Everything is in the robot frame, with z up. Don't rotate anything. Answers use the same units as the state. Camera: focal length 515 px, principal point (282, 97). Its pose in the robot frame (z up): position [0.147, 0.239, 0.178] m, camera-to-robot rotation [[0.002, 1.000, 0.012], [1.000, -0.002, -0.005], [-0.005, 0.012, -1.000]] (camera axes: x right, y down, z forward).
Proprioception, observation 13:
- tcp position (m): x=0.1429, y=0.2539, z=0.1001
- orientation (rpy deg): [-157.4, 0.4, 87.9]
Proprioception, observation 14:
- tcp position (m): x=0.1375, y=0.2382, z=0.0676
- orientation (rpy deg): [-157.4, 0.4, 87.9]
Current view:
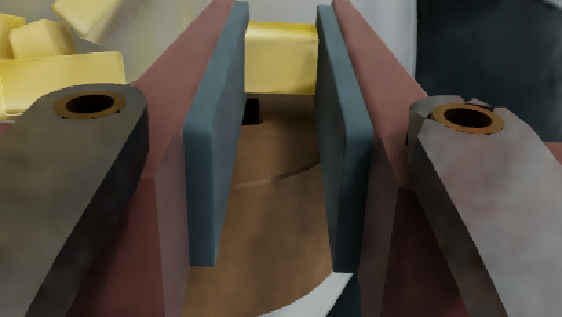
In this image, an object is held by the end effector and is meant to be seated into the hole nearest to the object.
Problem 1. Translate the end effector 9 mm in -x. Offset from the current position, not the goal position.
x=-0.0090, y=0.0000, z=0.0000
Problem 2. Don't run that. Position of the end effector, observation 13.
x=0.1429, y=0.2539, z=0.1001
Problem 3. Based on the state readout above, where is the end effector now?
x=0.1375, y=0.2382, z=0.0676
